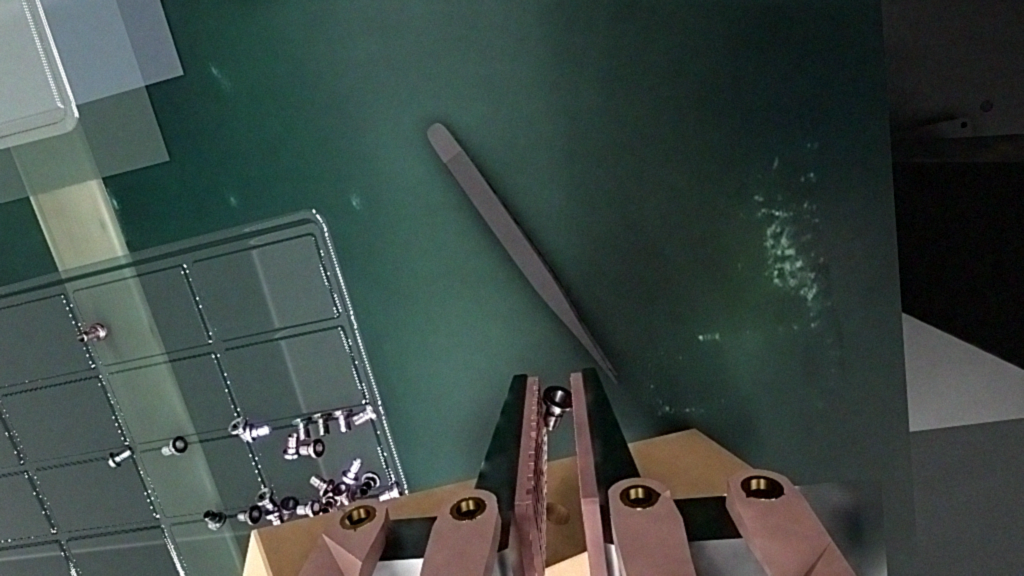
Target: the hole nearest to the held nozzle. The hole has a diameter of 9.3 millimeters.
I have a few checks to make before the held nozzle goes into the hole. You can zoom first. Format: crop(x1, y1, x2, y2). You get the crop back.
crop(410, 340, 620, 550)
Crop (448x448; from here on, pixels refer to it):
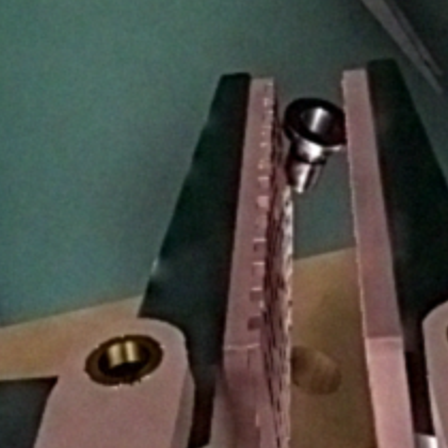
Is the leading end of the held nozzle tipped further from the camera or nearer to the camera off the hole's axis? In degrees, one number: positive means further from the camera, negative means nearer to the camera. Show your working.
If it were straight, the held nozzle would be seen about 63° from end-on
It's seen about 48° from end-on
Its tail end leans 63 - 48 = 15° nearer to the camera, so its leading end points further from the camera
Answer: 15
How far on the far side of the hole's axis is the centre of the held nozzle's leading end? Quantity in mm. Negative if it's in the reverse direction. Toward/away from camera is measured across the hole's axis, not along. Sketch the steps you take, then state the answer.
Leading end at [298, 178], hole at [310, 369]
Gap along the axis ≈ 28.8 mm
Pushed straight in, it lands at [235, 355]
Its miss has a component of 17.8 px nearer to the camera
Scale that way ≈ 4.42 px/mm
Offset = 17.8 / 4.42 = 4.0 mm
Answer: -4.0
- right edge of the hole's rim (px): [342, 383]
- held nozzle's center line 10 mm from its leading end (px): [319, 122]
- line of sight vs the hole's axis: 55°
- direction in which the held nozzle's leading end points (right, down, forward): [-0.22, 0.84, 0.50]
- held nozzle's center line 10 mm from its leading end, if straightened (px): [322, 112]
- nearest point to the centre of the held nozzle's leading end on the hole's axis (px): [377, 195]
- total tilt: 15°
